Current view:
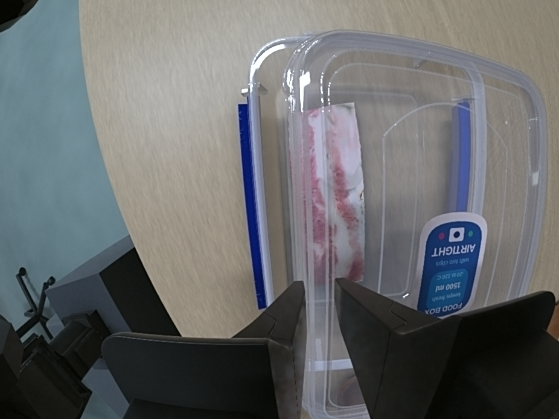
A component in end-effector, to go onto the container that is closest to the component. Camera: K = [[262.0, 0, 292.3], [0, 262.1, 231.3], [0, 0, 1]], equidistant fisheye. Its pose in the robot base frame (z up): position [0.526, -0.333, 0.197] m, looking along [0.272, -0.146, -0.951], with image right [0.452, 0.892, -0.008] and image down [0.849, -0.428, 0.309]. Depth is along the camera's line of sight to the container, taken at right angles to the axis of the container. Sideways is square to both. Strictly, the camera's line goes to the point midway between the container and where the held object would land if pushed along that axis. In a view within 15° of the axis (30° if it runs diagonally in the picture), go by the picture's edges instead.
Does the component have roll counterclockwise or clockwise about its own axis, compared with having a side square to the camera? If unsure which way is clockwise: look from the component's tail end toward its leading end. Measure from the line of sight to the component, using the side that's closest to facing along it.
counterclockwise
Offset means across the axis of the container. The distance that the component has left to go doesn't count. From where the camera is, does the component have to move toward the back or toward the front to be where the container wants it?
front
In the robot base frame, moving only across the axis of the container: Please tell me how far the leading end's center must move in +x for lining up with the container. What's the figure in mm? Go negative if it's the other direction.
-20
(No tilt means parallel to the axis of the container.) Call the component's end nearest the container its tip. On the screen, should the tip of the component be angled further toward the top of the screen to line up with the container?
Yes
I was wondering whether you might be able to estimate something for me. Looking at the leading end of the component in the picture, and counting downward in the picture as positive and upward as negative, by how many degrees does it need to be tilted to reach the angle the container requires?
-4°
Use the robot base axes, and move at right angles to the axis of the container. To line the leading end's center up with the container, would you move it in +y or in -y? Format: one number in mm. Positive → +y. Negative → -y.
-15
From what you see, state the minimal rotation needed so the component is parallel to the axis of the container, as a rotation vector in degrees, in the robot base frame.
[3, 1, 0]
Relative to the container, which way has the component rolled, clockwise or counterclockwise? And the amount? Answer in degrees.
0 degrees
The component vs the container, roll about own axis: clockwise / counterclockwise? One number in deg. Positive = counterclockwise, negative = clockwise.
0
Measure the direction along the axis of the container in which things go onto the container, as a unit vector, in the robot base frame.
[0.00, 0.00, -1.00]
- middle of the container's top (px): [385, 230]
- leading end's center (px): [435, 262]
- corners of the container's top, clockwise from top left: [246, 39], [481, 58], [449, 352], [276, 373]
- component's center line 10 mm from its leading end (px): [445, 270]
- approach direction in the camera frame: [0.01, -0.31, 0.95]
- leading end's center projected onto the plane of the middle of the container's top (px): [419, 249]
